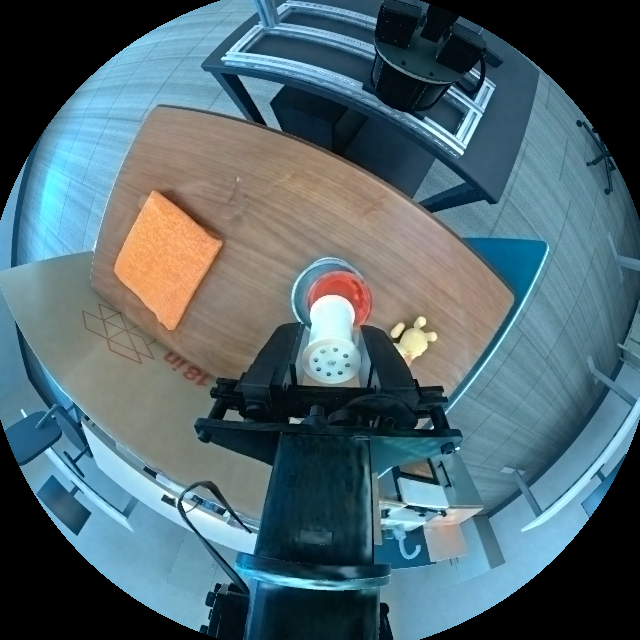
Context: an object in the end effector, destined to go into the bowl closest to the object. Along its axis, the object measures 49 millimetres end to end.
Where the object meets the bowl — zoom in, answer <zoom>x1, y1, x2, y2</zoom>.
<zoom>270, 240, 420, 390</zoom>
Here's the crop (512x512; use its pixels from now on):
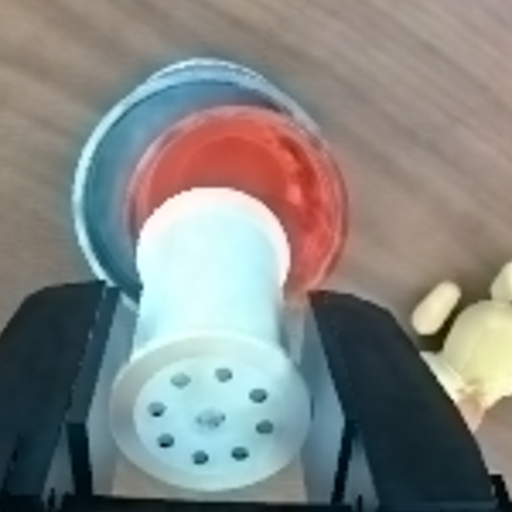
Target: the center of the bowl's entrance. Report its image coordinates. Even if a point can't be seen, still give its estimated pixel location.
(237, 220)
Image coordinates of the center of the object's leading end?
(213, 256)
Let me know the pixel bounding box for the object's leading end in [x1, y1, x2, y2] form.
[138, 187, 288, 320]
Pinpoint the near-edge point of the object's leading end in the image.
(205, 187)
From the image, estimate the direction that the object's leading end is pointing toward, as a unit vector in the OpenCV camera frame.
[0.05, -0.48, 0.87]
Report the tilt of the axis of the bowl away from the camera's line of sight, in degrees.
15°
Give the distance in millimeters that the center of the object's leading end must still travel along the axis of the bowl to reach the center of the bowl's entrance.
Unclear from nearly end-on: about 4 to 21 mm. A look from the side would settle it.
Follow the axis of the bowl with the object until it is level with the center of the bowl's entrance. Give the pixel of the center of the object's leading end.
(212, 240)
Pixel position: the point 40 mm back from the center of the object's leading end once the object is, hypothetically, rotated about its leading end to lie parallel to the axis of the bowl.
(215, 337)
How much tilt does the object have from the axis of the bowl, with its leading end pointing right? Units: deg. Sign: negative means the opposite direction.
2
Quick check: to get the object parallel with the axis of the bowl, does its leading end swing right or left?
left
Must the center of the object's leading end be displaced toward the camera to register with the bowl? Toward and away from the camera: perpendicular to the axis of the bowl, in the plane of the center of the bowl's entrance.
yes
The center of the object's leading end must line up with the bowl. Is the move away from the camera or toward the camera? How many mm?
toward, 3.8 mm
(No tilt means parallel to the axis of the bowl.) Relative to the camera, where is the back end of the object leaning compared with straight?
Away from the camera
